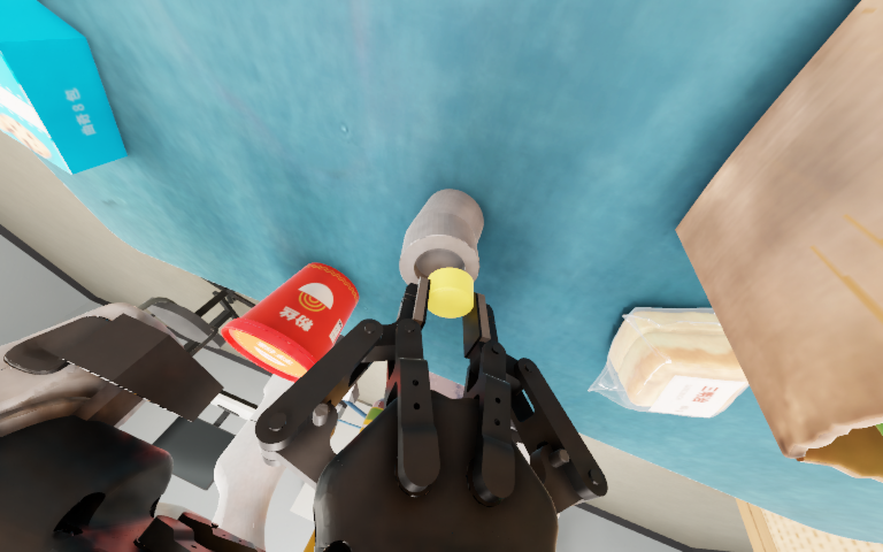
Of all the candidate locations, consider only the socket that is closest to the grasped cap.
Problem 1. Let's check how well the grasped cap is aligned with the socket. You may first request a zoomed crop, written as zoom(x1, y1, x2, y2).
zoom(380, 210, 500, 330)
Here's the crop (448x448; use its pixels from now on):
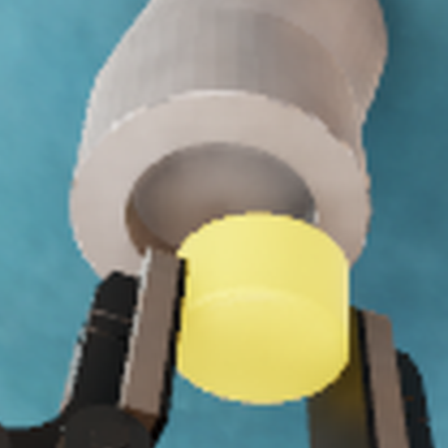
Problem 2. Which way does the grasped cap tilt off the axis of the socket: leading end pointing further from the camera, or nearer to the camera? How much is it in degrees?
nearer, 5 degrees
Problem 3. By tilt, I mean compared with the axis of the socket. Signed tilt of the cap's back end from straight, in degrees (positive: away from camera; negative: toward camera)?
+5°
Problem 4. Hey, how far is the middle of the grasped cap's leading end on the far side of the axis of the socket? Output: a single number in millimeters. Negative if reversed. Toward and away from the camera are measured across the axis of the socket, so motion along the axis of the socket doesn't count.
-1.9
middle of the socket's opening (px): [220, 220]
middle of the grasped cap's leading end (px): [261, 275]
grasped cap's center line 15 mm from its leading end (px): [257, 342]
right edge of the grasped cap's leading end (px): [349, 279]
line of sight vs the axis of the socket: 40 degrees
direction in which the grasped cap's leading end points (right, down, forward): [0.07, -0.72, 0.69]
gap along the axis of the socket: 17.5 mm
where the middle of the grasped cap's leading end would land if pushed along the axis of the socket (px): [259, 213]
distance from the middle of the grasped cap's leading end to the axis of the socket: 7.7 mm
